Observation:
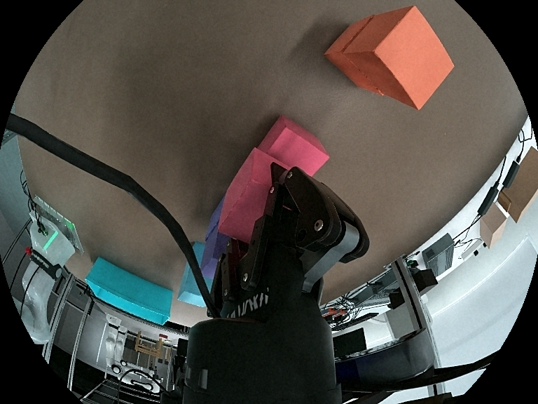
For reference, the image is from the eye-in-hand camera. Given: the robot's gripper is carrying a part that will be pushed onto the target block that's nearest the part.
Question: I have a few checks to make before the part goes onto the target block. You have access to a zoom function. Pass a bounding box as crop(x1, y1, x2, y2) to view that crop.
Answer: crop(180, 40, 380, 240)
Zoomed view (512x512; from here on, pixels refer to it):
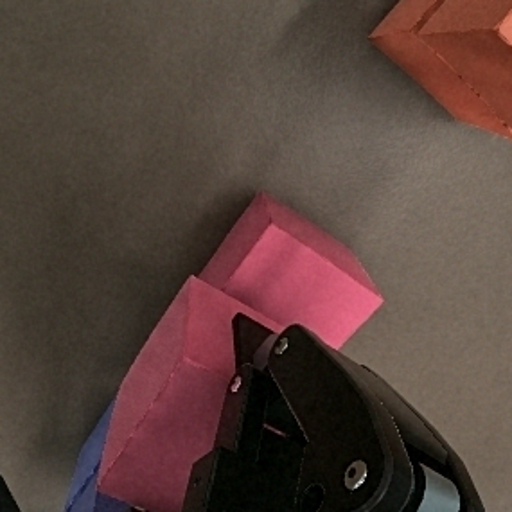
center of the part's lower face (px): [215, 365]
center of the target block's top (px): [288, 316]
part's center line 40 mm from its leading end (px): [213, 431]
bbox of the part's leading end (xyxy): [119, 272, 316, 439]
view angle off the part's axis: 34°
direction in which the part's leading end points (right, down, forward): [-0.01, -0.64, 0.77]
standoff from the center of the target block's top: 16 mm
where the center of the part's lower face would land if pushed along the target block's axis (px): [215, 344]
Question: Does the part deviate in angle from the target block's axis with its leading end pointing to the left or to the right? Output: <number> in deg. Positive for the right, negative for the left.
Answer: 1
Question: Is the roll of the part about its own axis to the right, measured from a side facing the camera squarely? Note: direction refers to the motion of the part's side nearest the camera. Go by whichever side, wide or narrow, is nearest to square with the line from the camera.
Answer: yes
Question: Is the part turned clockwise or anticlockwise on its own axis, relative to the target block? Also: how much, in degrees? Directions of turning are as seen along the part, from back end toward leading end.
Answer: anticlockwise, 1°
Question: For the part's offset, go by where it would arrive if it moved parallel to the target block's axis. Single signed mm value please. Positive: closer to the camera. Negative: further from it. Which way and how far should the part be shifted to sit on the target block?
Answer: 10
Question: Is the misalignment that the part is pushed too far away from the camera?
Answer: Yes
